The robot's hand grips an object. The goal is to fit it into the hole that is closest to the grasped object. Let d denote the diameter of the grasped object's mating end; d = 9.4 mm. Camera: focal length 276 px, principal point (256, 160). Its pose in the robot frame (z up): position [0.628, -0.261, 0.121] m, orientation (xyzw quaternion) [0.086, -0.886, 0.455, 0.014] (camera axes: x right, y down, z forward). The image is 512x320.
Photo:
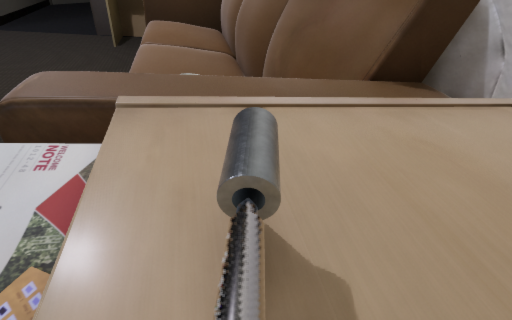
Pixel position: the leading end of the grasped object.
(248, 199)

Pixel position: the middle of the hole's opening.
(248, 200)

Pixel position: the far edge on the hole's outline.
(247, 212)

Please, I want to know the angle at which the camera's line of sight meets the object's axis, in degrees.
35

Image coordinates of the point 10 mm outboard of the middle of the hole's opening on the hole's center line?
(246, 224)

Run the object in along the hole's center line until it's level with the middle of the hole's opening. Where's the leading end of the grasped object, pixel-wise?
(249, 187)

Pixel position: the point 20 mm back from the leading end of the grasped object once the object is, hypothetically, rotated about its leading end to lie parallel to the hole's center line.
(242, 258)

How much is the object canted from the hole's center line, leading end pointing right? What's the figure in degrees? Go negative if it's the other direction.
-1

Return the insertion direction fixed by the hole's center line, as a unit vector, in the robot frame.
[0.10, -1.00, 0.00]

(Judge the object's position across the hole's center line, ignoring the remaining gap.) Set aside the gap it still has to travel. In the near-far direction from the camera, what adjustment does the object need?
Move it farther from the camera.

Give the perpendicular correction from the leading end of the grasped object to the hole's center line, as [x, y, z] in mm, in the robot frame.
[-0.3, 0.0, -5.4]

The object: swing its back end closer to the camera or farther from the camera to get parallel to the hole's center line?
farther

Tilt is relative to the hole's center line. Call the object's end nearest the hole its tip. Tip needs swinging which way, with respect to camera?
Toward the camera.
